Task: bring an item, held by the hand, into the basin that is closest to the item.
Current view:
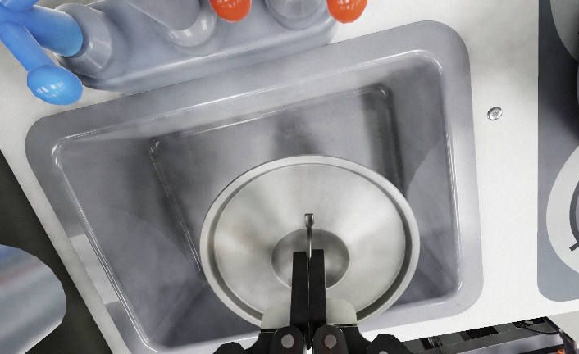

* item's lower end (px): (310, 250)
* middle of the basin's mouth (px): (270, 226)
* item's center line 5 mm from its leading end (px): (310, 256)
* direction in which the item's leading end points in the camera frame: [-0.02, -0.35, 0.94]
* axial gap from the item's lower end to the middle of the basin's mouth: 1.1 cm
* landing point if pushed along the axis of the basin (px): (310, 241)
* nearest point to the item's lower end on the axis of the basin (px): (267, 235)
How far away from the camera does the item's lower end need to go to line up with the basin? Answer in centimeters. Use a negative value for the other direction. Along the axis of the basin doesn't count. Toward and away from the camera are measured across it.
-0.5
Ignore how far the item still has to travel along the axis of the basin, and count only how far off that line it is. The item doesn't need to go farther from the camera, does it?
No, it doesn't.
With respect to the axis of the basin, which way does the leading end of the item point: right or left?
left
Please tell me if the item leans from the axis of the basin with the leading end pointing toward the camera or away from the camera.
toward
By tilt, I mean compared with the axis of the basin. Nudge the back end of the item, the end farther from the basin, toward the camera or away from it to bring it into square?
Toward the camera
